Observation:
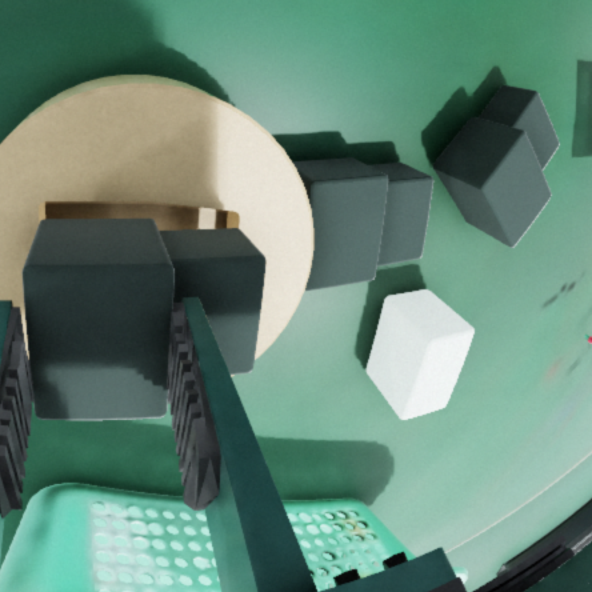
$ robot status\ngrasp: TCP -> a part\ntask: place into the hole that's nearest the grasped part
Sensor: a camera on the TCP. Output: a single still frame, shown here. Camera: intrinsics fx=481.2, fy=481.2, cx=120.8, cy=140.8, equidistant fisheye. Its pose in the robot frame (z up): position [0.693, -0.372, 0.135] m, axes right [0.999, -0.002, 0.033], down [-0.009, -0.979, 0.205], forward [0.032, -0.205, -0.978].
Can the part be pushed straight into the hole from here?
Not yet. Tilt the part's rear end 4° to the far side, pivoting on its leading end. Then slide it straight in.
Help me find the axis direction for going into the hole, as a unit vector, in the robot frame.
[0.00, 0.00, -1.00]
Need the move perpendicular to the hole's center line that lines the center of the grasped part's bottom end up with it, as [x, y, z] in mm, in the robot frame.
[0.4, -0.1, 0.0]
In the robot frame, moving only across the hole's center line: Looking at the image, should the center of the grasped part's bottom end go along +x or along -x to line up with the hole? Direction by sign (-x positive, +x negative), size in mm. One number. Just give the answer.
0
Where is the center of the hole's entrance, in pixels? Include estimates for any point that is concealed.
(140, 270)
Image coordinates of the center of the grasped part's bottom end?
(141, 286)
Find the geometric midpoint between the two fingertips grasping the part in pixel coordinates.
(98, 339)
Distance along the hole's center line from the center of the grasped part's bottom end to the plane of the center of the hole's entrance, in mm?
11 mm
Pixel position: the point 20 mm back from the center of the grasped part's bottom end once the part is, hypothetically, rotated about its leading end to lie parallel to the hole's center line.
(146, 320)
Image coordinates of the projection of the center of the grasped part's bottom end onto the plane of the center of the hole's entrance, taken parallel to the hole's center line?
(139, 270)
